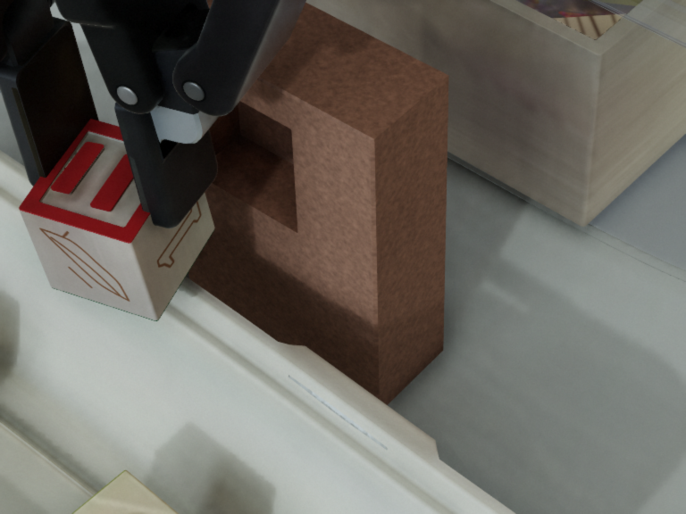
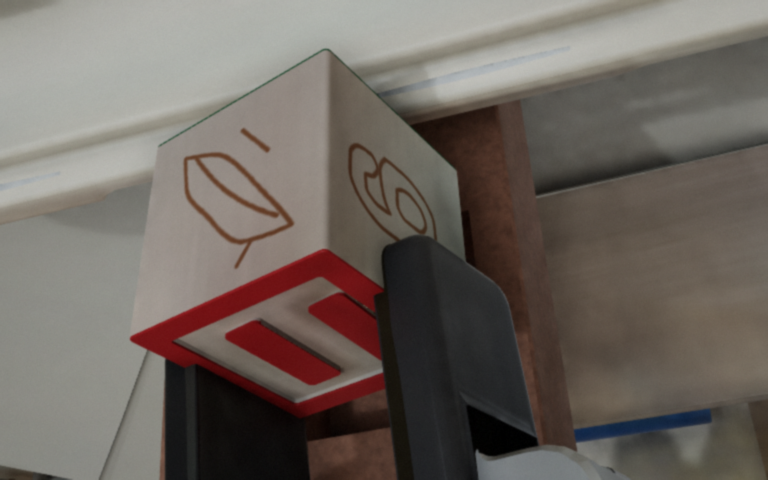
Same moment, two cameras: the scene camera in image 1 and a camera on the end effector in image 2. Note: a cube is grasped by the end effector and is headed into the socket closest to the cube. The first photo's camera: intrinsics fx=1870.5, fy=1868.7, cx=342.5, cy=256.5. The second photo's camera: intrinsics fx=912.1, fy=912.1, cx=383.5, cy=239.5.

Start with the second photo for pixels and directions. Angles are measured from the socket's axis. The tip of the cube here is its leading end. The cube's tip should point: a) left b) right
a
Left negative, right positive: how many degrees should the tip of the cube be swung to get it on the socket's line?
-15°
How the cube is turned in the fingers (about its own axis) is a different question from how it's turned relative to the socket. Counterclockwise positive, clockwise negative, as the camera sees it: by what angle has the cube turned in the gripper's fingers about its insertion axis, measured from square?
-2°
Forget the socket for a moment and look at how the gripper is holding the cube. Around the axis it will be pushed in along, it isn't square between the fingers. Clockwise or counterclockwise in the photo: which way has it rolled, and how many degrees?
clockwise, 2 degrees
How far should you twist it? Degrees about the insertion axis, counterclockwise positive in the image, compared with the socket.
-2
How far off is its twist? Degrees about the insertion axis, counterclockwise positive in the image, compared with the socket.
+2
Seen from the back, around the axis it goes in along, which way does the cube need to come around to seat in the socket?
Clockwise
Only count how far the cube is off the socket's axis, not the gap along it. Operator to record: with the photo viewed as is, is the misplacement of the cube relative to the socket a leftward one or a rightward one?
Rightward
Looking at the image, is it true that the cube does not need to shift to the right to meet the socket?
Yes
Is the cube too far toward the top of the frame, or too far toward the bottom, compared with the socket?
Too far toward the bottom
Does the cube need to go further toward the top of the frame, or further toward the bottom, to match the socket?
Further toward the top
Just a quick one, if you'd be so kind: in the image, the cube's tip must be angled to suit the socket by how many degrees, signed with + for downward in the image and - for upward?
-6°
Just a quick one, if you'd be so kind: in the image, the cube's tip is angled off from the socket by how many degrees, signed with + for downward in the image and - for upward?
+6°
